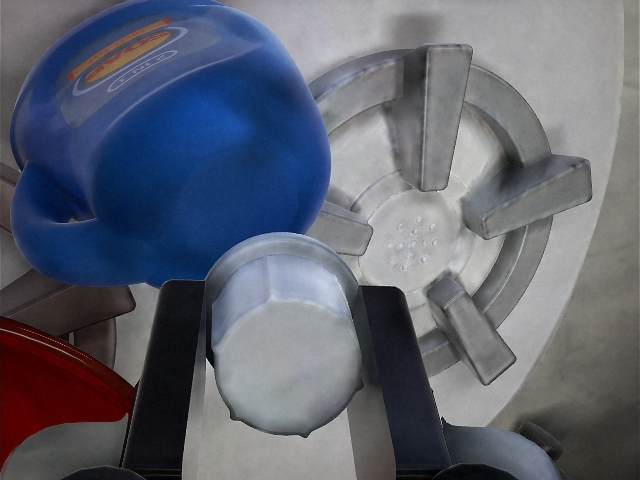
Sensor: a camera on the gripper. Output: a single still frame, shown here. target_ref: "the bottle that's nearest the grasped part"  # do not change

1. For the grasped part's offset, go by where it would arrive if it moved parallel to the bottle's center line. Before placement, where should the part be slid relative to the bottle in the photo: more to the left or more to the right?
It should be slid more to the right.

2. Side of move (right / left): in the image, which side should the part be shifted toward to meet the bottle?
Right

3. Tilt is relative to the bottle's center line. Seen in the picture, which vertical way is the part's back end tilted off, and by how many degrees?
Up, 11.9°

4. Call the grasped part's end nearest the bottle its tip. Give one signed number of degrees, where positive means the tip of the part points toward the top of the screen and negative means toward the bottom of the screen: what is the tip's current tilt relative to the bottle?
-11.9

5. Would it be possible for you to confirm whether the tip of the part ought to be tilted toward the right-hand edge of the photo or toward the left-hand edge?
It ought to be tilted toward the left-hand edge.

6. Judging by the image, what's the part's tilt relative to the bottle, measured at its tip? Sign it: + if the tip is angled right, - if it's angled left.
16.2°

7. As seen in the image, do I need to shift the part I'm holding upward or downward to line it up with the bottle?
upward

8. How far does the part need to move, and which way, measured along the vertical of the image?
8.2 mm toward the top
